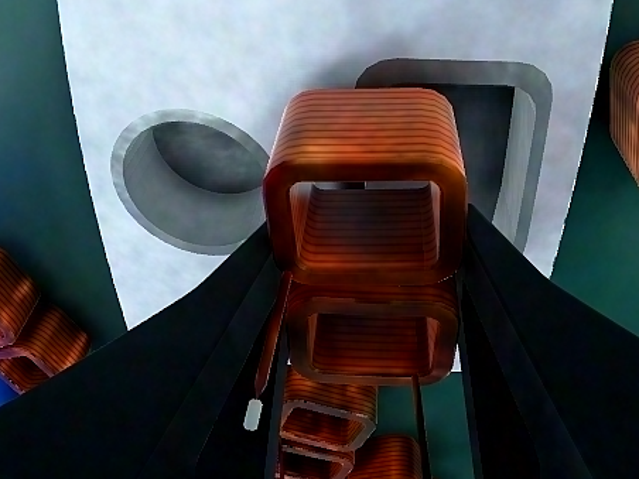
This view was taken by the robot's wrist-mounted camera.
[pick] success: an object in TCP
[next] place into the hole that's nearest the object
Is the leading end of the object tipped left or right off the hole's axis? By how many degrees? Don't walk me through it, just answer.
0°
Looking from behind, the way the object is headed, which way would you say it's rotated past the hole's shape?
Counterclockwise.
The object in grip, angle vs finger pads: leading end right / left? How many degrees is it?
0°
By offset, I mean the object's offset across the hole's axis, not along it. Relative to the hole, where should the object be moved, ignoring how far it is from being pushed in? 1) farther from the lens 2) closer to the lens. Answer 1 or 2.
1
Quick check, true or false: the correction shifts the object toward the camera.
False
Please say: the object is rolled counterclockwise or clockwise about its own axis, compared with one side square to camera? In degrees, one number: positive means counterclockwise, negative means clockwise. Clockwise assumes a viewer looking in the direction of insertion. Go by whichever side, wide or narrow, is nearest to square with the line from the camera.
+3
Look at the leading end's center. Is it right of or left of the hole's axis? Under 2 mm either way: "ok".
Left
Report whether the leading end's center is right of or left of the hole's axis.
Left
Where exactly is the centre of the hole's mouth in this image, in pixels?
(443, 205)
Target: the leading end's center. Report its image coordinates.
(372, 210)
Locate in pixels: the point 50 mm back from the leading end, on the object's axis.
(366, 437)
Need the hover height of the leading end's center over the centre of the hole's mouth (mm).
5.6 mm
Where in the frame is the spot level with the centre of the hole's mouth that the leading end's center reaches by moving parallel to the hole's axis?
(373, 192)
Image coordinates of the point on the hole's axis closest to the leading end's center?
(446, 222)
